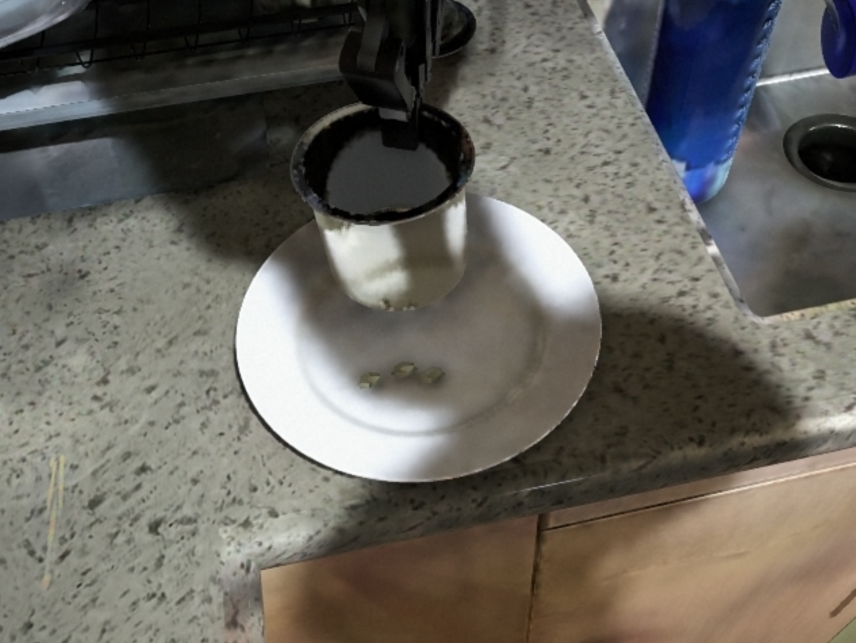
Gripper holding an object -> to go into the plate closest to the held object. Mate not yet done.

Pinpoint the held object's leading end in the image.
x=399, y=258
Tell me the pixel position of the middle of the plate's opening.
x=414, y=316
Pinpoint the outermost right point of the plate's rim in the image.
x=584, y=296
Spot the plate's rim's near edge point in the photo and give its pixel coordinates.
x=433, y=470
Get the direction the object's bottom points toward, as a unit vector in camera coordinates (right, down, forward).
[0.05, 0.58, 0.81]
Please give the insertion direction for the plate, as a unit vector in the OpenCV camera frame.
[0.02, 0.58, 0.81]
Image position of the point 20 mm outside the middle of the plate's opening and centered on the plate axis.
x=412, y=296
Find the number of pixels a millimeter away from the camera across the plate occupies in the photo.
1.3
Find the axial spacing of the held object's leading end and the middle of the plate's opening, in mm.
17.2
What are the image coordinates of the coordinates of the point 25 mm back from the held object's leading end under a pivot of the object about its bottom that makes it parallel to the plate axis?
x=396, y=230
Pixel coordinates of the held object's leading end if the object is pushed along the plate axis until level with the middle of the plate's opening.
x=401, y=276
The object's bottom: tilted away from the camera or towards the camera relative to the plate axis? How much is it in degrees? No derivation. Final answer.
0 deg
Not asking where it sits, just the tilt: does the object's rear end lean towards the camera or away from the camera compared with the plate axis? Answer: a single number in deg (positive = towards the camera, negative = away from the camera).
0
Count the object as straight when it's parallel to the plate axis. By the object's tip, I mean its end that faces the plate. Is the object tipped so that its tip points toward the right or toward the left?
Its tip points toward the right.
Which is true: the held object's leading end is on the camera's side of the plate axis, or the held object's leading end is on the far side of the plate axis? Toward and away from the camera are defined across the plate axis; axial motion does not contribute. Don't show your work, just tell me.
far side
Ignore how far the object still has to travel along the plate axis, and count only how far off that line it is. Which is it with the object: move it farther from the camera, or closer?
Move it closer to the camera, 33.0 mm.
